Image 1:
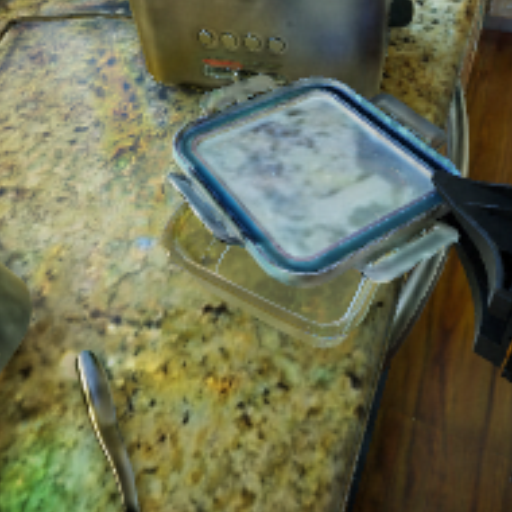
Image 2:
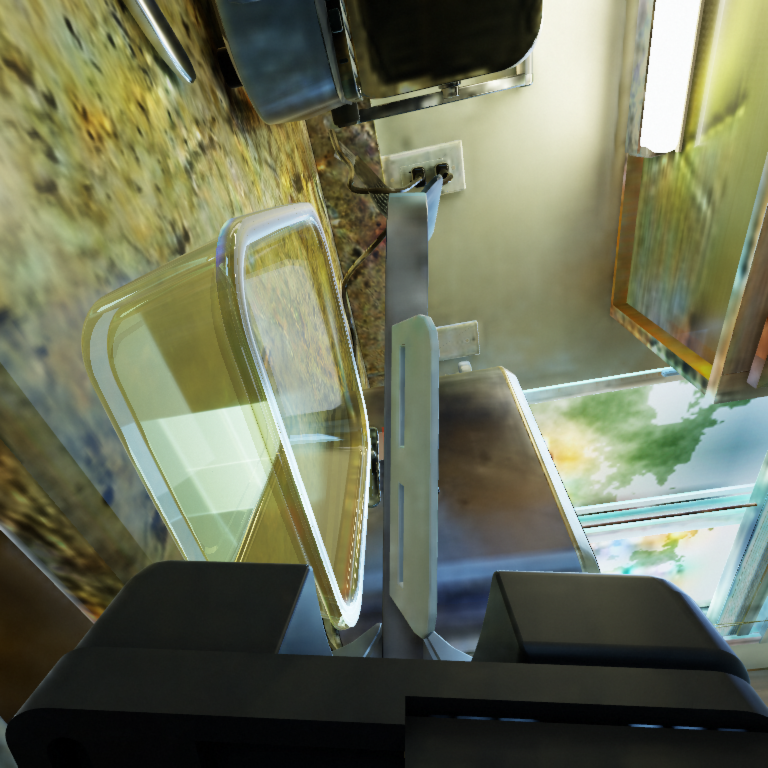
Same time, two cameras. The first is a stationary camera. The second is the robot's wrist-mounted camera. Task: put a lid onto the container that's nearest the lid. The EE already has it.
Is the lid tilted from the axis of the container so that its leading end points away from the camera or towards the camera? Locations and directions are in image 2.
towards
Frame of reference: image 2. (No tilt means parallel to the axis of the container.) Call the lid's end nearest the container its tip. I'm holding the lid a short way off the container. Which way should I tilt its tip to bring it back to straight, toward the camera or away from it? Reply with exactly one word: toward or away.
away
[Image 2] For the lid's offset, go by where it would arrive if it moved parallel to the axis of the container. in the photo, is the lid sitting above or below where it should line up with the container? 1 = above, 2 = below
2
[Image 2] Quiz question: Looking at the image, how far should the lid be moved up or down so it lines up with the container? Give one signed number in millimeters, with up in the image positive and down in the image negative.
+25.3 mm
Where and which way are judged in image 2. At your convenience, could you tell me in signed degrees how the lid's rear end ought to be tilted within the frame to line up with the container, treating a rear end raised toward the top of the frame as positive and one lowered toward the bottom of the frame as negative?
+10°
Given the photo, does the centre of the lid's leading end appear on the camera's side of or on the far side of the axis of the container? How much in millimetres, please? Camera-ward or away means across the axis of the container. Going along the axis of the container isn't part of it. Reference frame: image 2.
Hard to tell from this view: somewhere between 4.0 mm to the far side and 14.0 mm to the far side. I'd look again from closer, or from another side.
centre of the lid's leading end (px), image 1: [310, 168]
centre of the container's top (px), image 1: [290, 209]
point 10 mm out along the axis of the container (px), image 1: [289, 201]
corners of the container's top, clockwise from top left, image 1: [248, 111], [428, 171], [351, 351], [146, 248]
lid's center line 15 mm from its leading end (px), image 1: [312, 154]
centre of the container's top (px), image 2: [333, 385]
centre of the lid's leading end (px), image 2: [392, 429]
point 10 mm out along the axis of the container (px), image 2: [354, 381]
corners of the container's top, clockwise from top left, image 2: [206, 228], [316, 197], [372, 432], [358, 664]
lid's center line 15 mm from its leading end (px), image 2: [423, 429]
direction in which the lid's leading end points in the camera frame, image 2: [-1.00, -0.01, 0.05]
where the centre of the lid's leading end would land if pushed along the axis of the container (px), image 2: [344, 436]
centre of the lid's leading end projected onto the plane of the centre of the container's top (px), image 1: [311, 188]
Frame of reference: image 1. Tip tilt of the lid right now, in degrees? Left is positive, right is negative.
+7°
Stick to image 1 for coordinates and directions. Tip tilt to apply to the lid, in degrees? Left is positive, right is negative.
-7°
